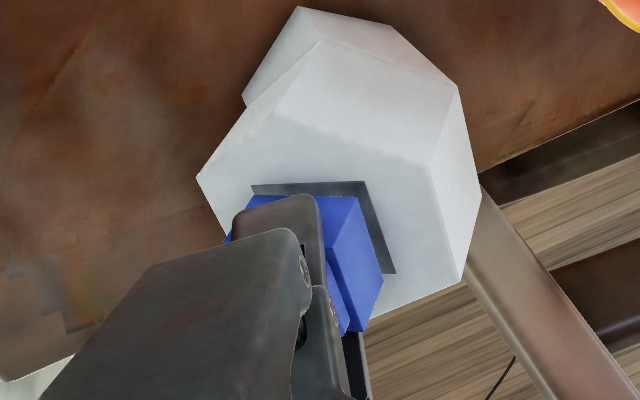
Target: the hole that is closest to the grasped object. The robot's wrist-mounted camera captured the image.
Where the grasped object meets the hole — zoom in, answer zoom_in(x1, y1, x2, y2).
zoom_in(170, 130, 440, 400)
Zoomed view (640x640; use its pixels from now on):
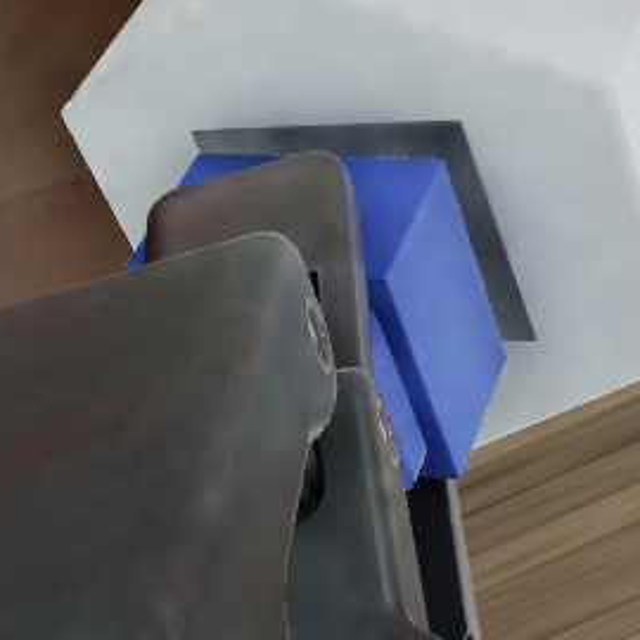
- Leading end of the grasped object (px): (354, 255)
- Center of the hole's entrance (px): (365, 237)
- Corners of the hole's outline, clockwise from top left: (189, 130), (460, 119), (537, 341), (287, 333)
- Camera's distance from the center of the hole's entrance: 18.6 cm
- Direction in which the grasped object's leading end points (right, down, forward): [0.36, -0.65, 0.67]
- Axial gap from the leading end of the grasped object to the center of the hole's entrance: 1.9 mm
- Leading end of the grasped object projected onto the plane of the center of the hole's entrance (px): (360, 244)
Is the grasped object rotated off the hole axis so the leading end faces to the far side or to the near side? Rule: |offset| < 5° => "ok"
ok
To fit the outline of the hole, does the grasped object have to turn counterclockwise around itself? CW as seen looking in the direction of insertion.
Yes
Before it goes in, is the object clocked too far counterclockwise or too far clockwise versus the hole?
clockwise
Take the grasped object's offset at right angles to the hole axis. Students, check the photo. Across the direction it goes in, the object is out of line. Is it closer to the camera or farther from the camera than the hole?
Farther
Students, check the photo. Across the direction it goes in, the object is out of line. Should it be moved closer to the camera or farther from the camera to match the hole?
Closer
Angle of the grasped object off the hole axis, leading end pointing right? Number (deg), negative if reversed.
1.4
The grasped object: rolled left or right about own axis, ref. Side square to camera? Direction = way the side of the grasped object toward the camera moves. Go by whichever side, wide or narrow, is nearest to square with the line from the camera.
Left
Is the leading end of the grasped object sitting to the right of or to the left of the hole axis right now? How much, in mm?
0.2 mm left
